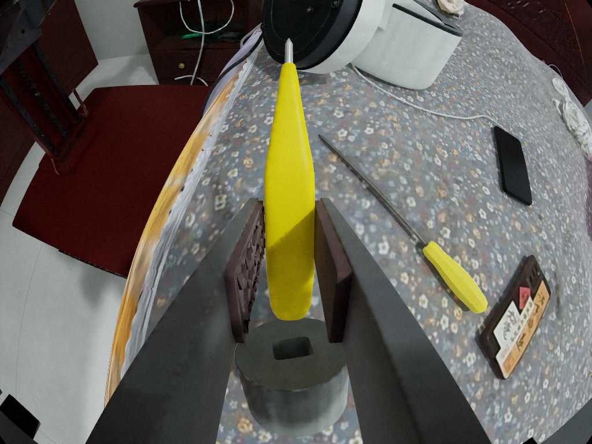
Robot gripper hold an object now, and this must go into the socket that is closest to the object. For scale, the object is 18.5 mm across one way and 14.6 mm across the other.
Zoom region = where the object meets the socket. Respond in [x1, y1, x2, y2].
[150, 164, 430, 444]
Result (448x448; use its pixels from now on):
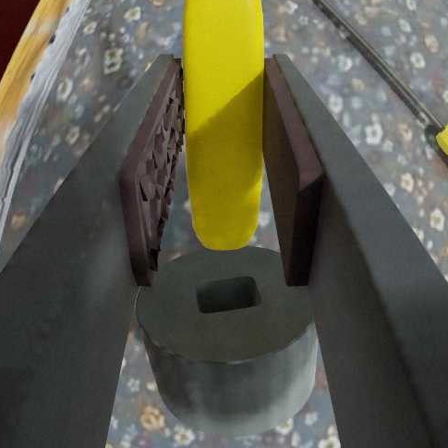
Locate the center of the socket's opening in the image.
(227, 294)
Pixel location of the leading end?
(224, 239)
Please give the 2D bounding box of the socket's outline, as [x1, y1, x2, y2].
[194, 274, 263, 314]
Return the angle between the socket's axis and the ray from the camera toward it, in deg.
49.7 degrees
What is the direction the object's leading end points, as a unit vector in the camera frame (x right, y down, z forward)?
[0.00, 0.96, 0.27]
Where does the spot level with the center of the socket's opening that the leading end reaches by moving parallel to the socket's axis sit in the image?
(231, 304)
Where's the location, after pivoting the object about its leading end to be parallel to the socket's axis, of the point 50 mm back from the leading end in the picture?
(209, 57)
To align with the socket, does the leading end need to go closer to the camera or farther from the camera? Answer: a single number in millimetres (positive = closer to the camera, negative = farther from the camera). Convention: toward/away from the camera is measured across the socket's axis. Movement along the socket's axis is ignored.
-5.3
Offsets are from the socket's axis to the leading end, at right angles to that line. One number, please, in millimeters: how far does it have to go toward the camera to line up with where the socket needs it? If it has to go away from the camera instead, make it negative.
-5.3 mm
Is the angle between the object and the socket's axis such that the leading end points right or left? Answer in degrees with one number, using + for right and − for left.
-3.5
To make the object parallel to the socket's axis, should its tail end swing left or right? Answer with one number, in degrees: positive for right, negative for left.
-3.5
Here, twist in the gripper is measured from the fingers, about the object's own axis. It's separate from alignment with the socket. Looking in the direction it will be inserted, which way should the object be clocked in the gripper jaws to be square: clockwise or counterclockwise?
Clockwise
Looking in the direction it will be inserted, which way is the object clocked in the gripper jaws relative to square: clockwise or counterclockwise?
Counterclockwise
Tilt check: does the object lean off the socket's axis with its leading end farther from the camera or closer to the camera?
farther
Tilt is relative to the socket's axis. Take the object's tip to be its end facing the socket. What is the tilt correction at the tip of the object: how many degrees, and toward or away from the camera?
4.2° toward the camera
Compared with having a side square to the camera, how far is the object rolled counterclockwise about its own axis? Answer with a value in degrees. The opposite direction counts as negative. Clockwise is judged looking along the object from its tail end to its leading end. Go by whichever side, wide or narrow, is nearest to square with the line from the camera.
2.4
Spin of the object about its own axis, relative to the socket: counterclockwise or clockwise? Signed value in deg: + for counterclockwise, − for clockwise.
-5.9
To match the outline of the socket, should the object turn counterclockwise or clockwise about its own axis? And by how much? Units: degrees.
counterclockwise, 5.9 degrees
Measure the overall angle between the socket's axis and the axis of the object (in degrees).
5.4 degrees
